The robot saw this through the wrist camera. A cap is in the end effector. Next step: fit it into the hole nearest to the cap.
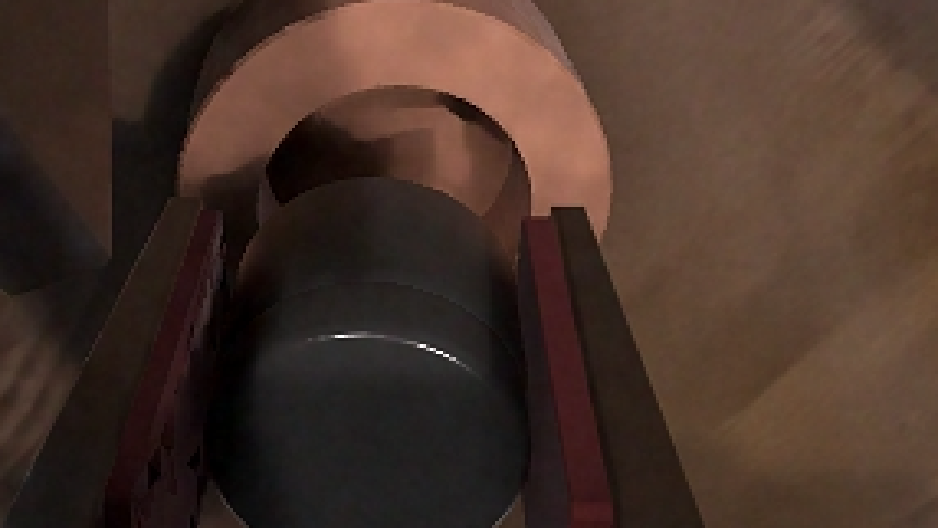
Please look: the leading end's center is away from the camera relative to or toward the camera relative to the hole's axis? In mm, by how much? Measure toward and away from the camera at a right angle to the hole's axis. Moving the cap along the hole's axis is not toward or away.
2.0 mm away
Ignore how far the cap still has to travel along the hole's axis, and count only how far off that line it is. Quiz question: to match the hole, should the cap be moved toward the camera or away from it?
Toward it
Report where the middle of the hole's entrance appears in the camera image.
(395, 212)
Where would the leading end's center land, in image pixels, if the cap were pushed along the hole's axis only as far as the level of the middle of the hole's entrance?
(370, 229)
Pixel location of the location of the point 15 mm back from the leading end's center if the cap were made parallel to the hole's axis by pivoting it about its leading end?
(383, 386)
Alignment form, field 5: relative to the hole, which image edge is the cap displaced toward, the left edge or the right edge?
Left edge
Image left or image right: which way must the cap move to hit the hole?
Image right
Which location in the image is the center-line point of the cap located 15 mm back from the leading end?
(371, 384)
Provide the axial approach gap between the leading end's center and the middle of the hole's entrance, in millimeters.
15.8
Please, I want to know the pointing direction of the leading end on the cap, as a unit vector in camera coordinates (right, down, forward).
[0.03, -0.52, 0.86]
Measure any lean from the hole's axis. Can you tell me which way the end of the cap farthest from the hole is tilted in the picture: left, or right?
Left
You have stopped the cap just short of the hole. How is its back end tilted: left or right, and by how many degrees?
Left, 4°
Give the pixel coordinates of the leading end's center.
(376, 301)
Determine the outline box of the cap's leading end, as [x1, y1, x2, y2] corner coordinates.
[237, 177, 515, 410]
